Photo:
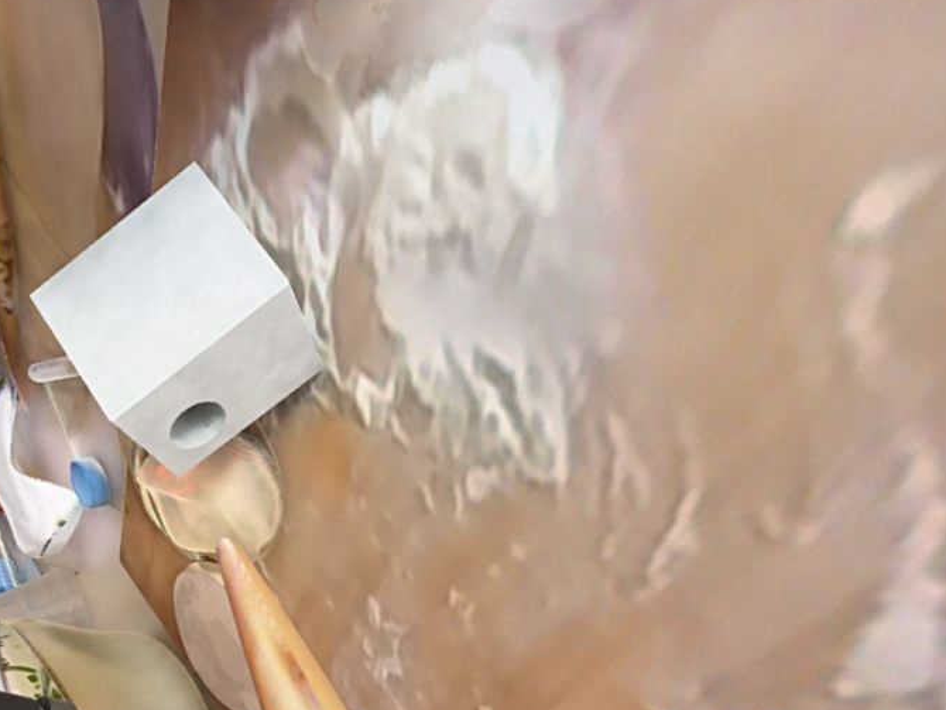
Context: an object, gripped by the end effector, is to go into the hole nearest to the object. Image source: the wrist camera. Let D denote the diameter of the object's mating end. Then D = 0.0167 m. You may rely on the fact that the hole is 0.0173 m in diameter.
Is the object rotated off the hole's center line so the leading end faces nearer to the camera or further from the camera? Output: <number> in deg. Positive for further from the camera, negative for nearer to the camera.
-1
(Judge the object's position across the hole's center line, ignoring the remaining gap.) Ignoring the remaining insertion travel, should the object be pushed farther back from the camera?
Yes.
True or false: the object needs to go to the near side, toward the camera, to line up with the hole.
False
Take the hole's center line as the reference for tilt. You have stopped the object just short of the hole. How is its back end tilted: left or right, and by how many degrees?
Left, 8°
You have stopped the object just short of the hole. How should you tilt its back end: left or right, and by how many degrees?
Right, 8°
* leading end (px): (223, 540)
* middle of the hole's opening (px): (198, 425)
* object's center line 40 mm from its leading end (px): (285, 675)
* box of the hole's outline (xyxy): [170, 401, 225, 448]
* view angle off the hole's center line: 55°
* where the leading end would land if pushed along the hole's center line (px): (161, 445)
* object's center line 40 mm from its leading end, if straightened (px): (304, 663)
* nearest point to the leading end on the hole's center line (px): (261, 519)
